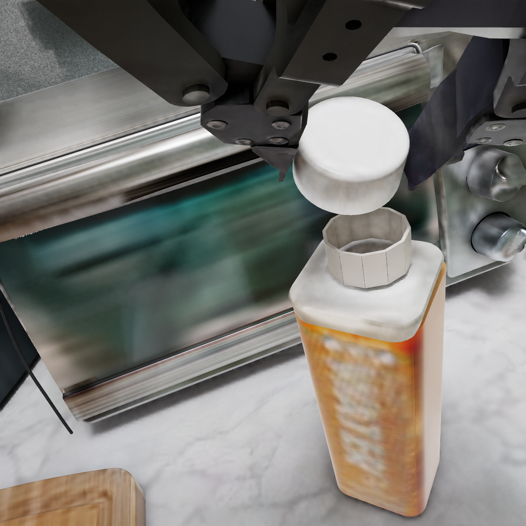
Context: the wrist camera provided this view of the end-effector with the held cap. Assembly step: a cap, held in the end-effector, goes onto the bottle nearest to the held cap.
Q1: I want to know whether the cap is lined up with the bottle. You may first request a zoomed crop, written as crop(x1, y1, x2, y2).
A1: crop(260, 100, 500, 340)
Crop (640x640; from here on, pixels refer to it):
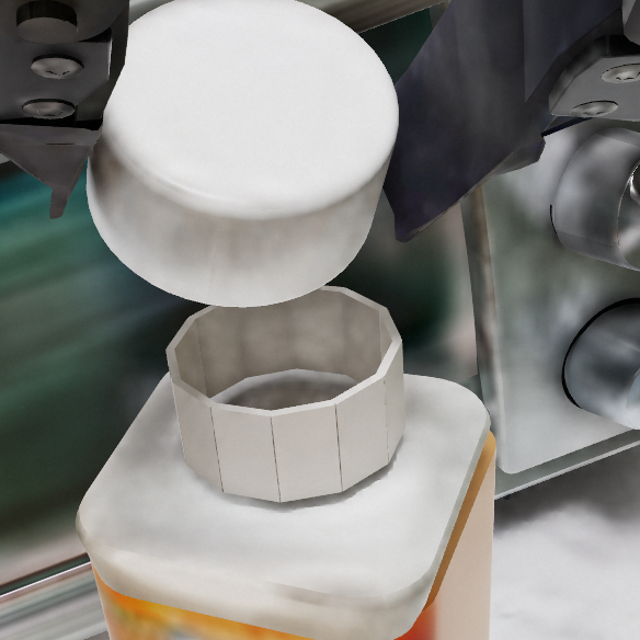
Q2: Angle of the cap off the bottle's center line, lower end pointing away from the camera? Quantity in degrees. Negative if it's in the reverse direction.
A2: 22
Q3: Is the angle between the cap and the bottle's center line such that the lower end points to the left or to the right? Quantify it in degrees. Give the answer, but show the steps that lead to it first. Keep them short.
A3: Lower end at (227, 196)
20 mm back along its center line: (249, 97)
If it were straight, that would be at (211, 68)
The difference has a component of 34.1 px to the right
At about 7.43 px/mm, that's 34.1 / 7.43 = 4.6 mm
Its rear end leans asin(4.6 / 20) = 13° that way, so its lower end points to the left
=> 13° left
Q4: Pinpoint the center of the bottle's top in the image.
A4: (280, 345)
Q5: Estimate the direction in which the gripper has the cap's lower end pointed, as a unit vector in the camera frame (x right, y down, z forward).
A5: [0.00, 0.51, 0.86]
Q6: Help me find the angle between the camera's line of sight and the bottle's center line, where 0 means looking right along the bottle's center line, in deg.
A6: 56
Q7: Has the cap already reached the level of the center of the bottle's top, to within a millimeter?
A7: no
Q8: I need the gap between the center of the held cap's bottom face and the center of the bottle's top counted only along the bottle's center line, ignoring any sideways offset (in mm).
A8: 27.4
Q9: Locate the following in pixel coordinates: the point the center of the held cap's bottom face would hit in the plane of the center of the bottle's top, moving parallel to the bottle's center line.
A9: (246, 348)
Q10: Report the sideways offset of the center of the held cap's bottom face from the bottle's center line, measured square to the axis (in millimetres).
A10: 5.4
